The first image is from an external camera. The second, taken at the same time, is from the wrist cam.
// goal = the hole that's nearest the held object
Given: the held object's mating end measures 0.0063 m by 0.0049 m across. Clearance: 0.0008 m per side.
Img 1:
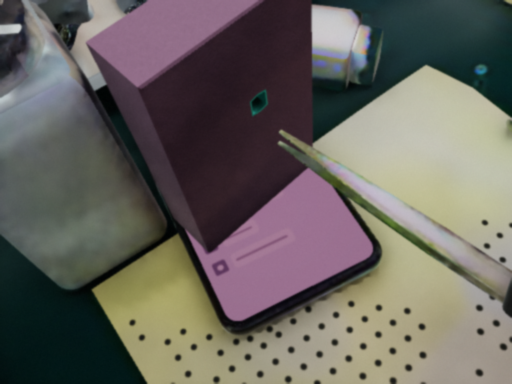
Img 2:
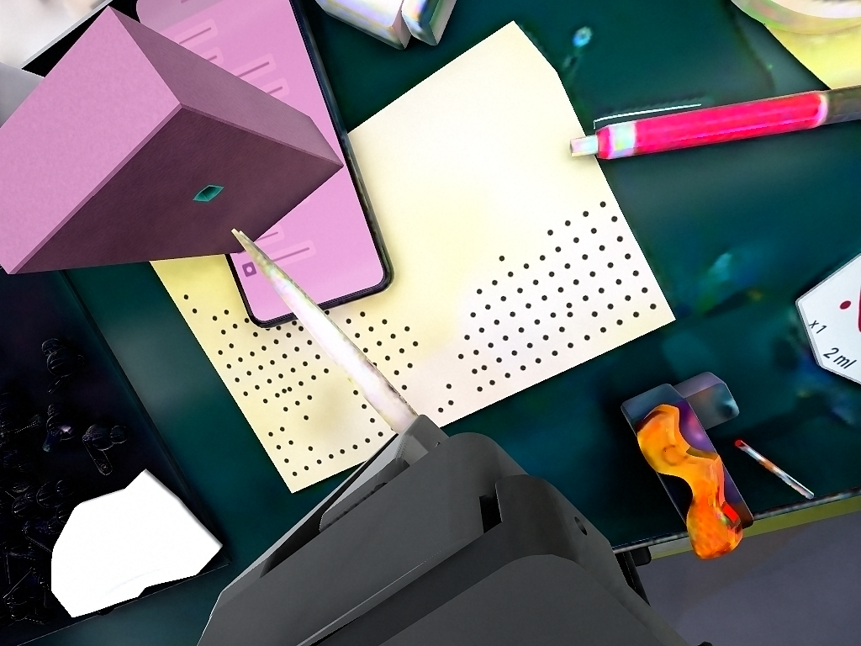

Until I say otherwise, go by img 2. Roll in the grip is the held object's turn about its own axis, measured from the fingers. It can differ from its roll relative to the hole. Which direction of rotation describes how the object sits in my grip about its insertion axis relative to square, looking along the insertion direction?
Clockwise
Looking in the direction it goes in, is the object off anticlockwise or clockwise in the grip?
clockwise
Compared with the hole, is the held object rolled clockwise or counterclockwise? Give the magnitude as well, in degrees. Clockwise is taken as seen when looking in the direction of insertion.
clockwise, 12°
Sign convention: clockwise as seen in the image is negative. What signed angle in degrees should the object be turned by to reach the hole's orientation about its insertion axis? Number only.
12
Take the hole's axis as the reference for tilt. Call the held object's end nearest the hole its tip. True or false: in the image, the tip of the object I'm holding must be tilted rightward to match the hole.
True
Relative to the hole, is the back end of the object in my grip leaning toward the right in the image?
Yes
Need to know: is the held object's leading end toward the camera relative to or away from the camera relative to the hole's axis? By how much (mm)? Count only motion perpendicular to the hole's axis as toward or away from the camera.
away, 6 mm
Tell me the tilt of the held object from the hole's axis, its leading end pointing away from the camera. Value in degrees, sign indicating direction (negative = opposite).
2
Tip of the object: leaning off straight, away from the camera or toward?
Away
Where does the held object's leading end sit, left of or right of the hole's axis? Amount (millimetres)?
0 mm
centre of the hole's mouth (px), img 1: (259, 102)
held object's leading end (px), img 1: (279, 136)
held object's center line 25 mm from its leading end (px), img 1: (336, 174)
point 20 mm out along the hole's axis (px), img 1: (299, 134)
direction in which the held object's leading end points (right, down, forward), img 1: [-0.74, -0.54, 0.39]
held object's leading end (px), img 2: (236, 230)
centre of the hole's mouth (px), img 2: (208, 193)
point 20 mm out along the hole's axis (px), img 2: (246, 244)
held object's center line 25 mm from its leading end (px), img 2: (286, 287)
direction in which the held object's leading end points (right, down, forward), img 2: [-0.65, -0.76, -0.06]
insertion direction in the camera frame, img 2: [-0.58, -0.81, -0.07]
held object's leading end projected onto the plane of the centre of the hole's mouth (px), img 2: (213, 199)
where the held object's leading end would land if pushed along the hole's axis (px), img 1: (255, 117)
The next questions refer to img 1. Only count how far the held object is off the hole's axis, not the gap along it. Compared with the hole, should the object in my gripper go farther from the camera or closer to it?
It should go closer to the camera.
